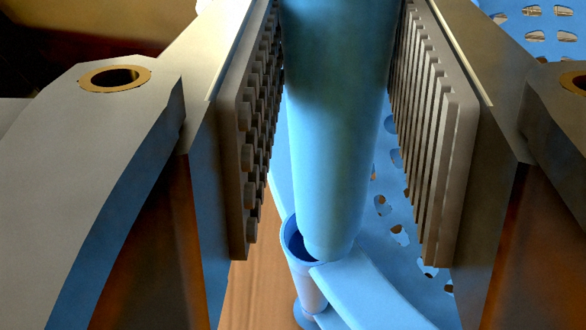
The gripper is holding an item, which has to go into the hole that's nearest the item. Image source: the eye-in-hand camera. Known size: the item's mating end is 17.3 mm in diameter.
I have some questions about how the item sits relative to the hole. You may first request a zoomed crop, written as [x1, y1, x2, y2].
[240, 140, 420, 320]
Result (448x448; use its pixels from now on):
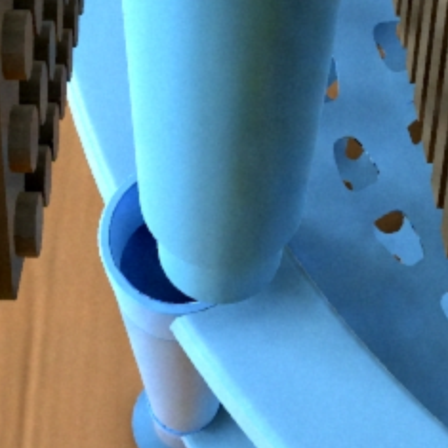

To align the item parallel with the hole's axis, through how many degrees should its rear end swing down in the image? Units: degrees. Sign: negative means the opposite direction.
+11

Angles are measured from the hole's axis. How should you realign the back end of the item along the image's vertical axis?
Tilt it down

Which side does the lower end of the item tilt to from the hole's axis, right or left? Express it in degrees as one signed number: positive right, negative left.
0

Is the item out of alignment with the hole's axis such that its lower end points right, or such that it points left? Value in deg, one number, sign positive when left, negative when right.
0

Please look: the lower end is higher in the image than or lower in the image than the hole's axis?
lower

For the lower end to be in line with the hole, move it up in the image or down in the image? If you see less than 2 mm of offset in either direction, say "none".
up

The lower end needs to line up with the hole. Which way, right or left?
left

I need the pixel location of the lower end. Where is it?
[219, 247]

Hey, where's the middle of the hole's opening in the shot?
[178, 235]

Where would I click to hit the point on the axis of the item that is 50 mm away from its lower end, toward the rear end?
[227, 71]

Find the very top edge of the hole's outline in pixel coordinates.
[177, 169]

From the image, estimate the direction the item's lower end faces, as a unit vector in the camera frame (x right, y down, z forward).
[0.04, 0.50, 0.87]

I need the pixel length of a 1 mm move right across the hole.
7.0

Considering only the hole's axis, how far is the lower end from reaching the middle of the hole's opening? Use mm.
Unclear from nearly end-on: probably 0 to 13 mm. A side view would settle it.

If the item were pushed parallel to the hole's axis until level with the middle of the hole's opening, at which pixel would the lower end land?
[219, 252]

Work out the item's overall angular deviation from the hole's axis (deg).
11°
